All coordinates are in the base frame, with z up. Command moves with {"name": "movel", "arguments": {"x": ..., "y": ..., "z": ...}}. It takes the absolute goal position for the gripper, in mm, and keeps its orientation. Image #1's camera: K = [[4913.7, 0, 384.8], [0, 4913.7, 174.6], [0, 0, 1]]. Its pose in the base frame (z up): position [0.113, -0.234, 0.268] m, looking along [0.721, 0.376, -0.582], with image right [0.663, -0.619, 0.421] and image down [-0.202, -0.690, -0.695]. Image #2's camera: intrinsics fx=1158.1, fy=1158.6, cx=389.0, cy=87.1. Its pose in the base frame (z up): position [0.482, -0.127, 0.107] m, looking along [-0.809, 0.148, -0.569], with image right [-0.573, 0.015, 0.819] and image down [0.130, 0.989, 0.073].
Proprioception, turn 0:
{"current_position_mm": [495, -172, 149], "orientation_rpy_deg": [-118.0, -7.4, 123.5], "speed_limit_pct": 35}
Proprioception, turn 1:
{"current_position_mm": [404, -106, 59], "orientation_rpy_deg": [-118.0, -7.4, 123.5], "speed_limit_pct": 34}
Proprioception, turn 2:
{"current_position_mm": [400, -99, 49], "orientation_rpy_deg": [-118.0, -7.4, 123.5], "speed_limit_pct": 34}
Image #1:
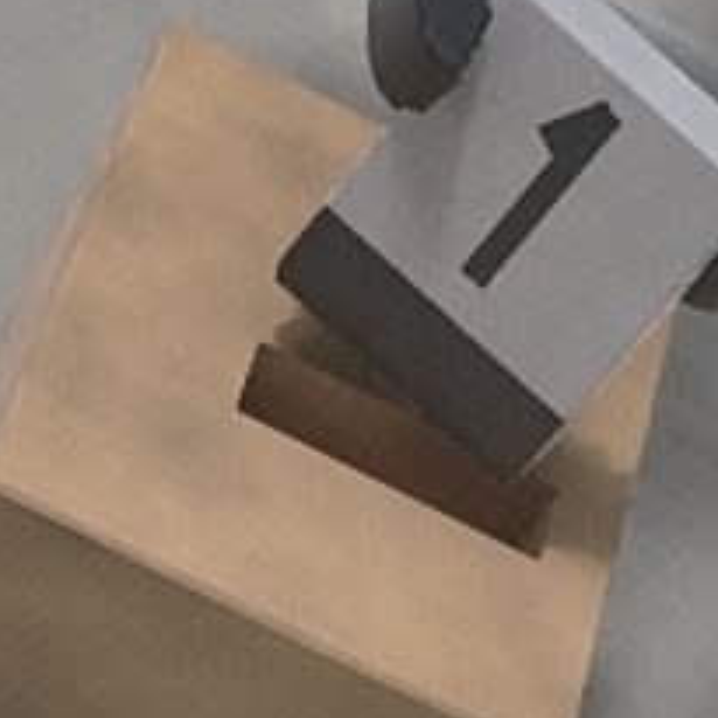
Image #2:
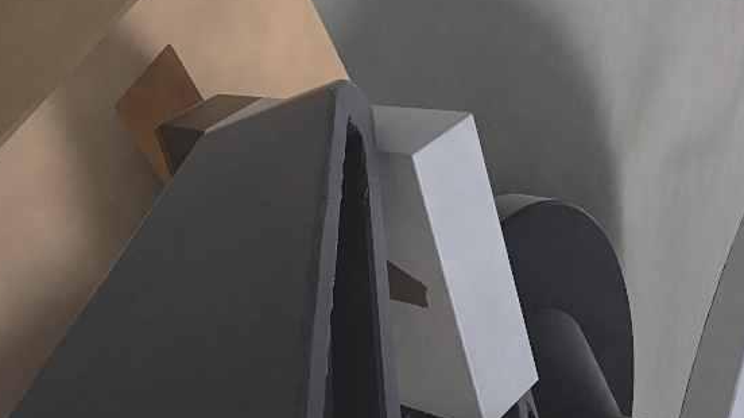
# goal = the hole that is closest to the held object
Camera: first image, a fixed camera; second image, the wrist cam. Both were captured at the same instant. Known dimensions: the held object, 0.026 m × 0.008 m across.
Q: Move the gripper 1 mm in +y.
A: {"name": "movel", "arguments": {"x": 400, "y": -98, "z": 49}}
